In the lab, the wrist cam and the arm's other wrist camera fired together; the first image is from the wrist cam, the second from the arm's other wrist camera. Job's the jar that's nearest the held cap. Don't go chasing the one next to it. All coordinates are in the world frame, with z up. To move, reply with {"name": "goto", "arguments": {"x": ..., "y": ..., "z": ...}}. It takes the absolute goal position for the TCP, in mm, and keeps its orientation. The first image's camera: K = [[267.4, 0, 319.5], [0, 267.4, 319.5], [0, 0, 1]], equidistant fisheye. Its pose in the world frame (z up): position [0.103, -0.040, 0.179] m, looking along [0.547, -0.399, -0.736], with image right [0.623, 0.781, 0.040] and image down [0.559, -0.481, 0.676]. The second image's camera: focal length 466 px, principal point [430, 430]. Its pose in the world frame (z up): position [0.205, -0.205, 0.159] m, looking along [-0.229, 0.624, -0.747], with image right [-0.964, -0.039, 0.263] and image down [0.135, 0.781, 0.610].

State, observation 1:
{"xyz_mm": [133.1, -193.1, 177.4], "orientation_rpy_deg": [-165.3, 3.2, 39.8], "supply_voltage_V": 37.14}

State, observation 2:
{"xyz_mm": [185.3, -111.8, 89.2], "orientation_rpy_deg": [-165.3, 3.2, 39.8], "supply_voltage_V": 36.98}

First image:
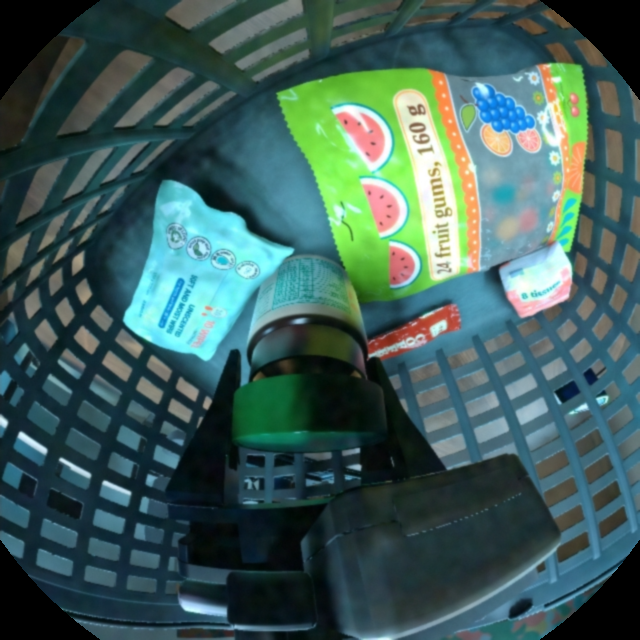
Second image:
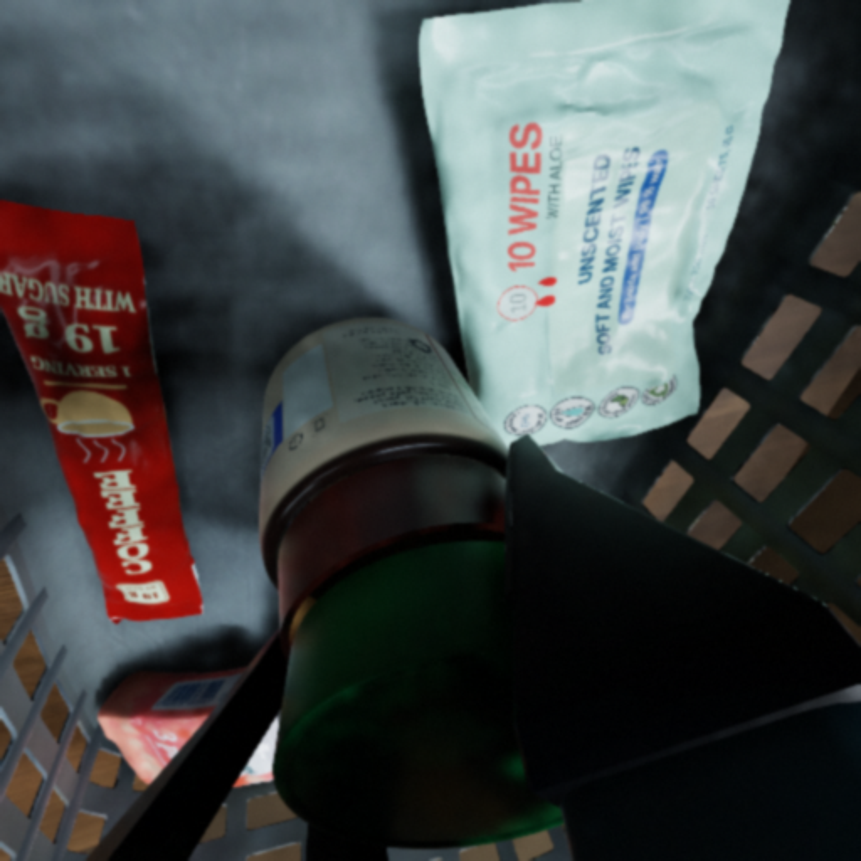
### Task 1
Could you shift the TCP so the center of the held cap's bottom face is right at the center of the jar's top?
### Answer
{"name": "goto", "arguments": {"x": 190.0, "y": -116.0, "z": 80.7}}
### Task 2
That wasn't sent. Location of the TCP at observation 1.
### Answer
[133.1, -193.1, 177.4]
